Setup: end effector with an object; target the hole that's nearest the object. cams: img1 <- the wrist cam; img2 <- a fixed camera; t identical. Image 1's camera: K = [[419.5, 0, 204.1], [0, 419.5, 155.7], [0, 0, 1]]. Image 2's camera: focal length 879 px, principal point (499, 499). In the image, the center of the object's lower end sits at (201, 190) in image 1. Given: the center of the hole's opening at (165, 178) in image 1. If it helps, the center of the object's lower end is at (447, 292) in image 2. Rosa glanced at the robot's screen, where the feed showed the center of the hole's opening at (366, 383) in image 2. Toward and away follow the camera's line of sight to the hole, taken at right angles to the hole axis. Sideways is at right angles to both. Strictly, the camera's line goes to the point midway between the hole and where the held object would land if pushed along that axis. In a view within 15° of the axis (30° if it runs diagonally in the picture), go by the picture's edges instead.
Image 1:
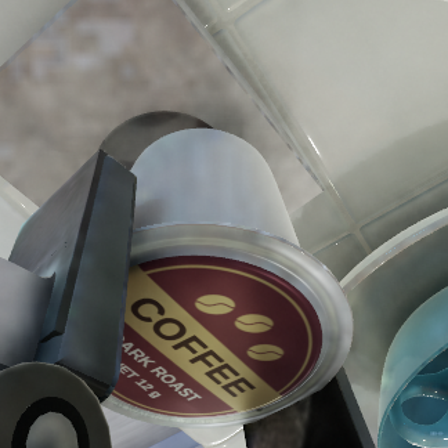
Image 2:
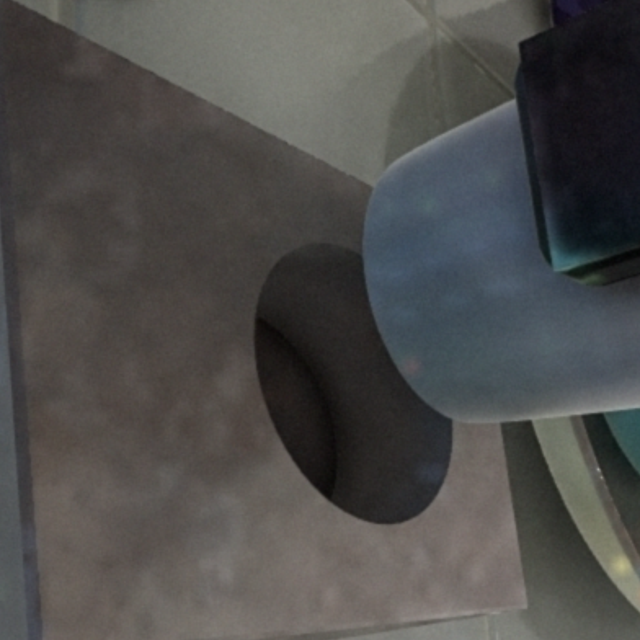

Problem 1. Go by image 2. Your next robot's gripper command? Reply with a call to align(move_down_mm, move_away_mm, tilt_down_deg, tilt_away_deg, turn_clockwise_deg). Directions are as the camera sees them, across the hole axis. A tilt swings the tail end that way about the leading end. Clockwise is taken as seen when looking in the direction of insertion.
align(7.7, -6.7, -5, 3, 0)
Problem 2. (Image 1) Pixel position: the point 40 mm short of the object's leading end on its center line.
(198, 318)
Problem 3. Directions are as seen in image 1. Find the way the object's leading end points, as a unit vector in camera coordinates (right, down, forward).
[0.00, -0.49, 0.87]
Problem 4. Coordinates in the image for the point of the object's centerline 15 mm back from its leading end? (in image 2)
(539, 267)
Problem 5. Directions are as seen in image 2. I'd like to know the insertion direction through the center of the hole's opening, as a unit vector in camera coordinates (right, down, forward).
[-0.83, 0.20, 0.52]
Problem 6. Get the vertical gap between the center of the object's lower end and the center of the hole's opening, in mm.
14 mm
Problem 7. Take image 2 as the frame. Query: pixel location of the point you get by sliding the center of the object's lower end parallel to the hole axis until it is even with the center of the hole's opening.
(371, 323)
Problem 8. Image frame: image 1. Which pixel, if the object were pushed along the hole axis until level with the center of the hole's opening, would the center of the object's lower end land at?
(197, 165)
